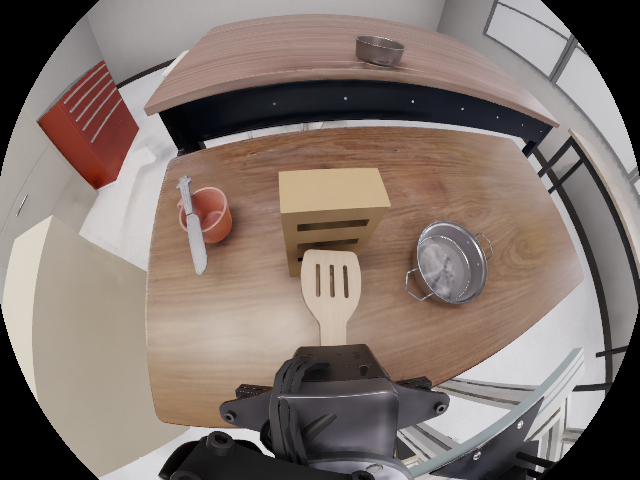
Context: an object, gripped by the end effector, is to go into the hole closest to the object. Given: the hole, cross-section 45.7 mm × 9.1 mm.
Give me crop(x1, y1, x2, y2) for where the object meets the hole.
crop(240, 220, 410, 390)
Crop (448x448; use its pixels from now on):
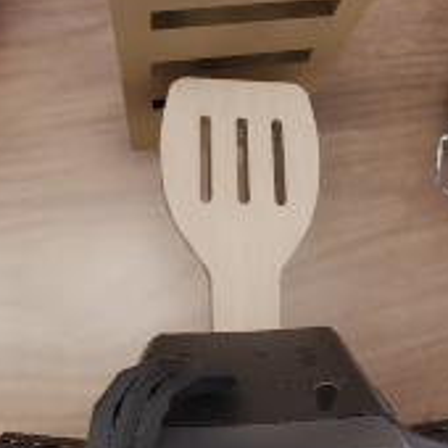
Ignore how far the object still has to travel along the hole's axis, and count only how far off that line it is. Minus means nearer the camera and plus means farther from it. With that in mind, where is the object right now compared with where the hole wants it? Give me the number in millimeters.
+6.9 mm
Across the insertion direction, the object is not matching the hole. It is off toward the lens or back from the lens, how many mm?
Back from the lens, 6.9 mm.
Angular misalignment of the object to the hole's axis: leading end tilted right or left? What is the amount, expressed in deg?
Right, 7°
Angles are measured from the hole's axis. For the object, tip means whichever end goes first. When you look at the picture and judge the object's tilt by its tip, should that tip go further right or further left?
The tip should go further left.
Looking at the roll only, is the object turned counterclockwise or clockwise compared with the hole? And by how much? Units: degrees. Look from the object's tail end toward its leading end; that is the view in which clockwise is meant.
Clockwise, 3°
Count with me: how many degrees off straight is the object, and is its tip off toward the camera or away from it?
3 degrees, away from the camera.
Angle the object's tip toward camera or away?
toward
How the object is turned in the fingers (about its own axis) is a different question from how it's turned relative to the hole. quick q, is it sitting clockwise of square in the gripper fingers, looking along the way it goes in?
yes
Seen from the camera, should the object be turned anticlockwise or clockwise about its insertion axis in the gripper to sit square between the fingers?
Anticlockwise
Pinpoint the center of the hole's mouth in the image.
(233, 62)
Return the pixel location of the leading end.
(236, 84)
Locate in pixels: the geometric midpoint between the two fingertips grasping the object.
(245, 396)
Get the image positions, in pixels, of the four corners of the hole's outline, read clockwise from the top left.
(151, 62), (315, 48), (307, 61), (151, 76)
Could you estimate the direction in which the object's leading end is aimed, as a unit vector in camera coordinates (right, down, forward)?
[-0.01, -0.89, 0.46]
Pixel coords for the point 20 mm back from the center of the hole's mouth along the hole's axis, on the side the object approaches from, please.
(244, 130)
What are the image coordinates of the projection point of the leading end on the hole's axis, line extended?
(235, 75)
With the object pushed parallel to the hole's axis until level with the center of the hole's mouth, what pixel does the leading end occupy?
(234, 71)
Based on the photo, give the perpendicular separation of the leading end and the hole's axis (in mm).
6.9 mm
